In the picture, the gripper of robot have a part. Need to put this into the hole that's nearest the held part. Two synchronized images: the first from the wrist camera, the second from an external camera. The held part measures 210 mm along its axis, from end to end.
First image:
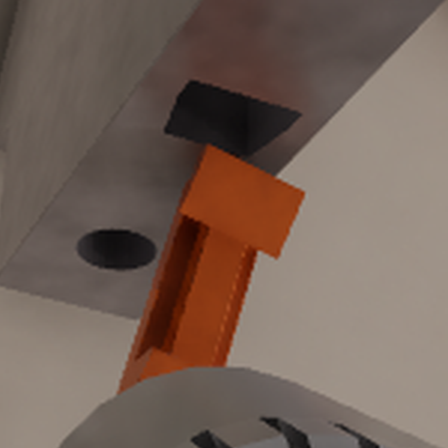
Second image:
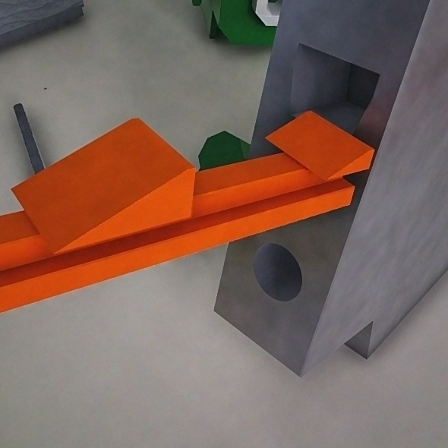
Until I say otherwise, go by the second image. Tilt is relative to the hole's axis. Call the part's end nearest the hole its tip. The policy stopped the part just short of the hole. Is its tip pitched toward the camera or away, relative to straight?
Its tip is pitched toward the camera.
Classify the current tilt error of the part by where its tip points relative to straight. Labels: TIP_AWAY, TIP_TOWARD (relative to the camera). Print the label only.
TIP_TOWARD
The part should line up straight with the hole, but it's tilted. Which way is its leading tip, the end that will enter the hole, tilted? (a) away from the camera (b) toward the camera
b
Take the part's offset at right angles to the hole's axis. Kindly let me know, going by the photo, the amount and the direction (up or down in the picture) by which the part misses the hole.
Down, 14 mm
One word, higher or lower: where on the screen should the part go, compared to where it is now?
higher
